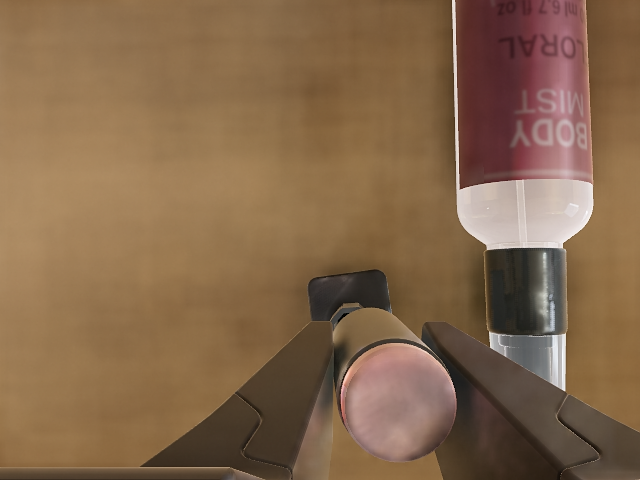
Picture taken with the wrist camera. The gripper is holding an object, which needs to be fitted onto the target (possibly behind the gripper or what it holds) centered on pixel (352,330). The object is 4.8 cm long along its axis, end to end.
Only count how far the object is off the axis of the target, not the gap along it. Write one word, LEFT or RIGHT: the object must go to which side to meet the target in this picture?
LEFT

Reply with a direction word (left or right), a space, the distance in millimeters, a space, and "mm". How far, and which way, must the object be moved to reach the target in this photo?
left 4 mm

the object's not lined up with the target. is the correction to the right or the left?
to the left

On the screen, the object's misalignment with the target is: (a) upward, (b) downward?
(b) downward

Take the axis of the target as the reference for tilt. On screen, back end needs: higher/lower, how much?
Higher, 3°

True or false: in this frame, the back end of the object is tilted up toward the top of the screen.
False

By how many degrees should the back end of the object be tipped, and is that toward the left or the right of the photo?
3°, toward the left.

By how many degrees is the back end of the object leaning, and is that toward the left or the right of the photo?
3°, toward the right.
